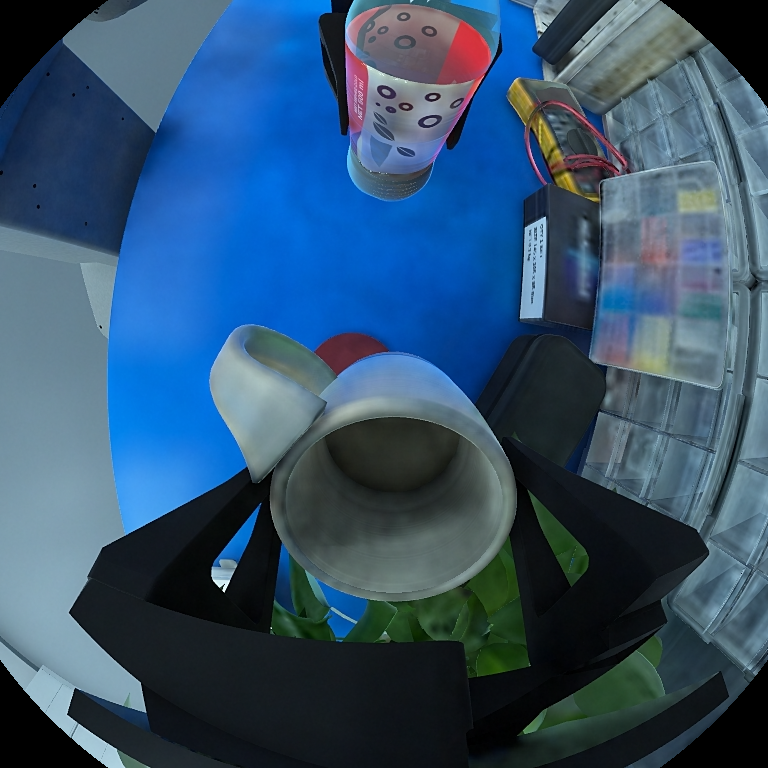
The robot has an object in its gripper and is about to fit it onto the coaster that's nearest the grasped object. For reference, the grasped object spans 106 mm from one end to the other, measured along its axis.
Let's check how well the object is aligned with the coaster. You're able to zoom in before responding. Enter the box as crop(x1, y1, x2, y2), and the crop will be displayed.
crop(210, 230, 570, 590)
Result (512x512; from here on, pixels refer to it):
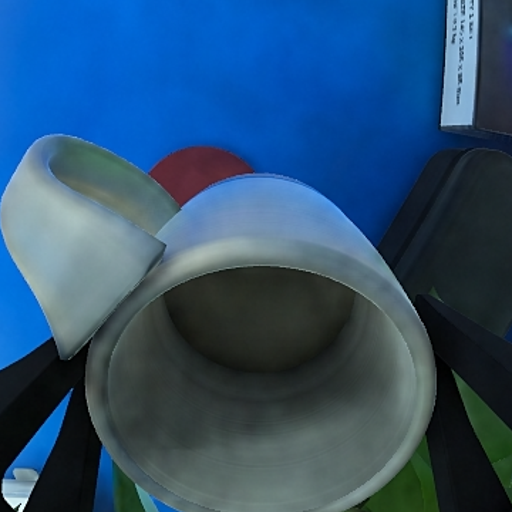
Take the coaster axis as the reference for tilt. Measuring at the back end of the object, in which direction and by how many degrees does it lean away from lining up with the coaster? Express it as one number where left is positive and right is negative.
+6°
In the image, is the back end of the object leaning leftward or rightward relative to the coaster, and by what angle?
Leftward, 6°
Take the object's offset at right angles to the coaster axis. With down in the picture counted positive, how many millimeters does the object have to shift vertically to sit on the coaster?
-7 mm
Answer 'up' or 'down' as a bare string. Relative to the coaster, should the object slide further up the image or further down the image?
up
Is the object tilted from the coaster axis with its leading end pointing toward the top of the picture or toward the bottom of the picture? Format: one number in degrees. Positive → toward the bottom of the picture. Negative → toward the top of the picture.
-1
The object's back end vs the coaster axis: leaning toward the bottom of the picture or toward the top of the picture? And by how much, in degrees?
1° down
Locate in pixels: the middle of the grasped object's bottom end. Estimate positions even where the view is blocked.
(259, 272)
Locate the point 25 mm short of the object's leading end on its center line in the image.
(260, 292)
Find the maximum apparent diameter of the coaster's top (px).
134
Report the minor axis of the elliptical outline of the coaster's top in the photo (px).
132
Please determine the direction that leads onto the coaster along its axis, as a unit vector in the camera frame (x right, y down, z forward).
[-0.10, -0.16, 0.98]
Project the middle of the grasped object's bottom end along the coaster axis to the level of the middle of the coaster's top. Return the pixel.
(236, 222)
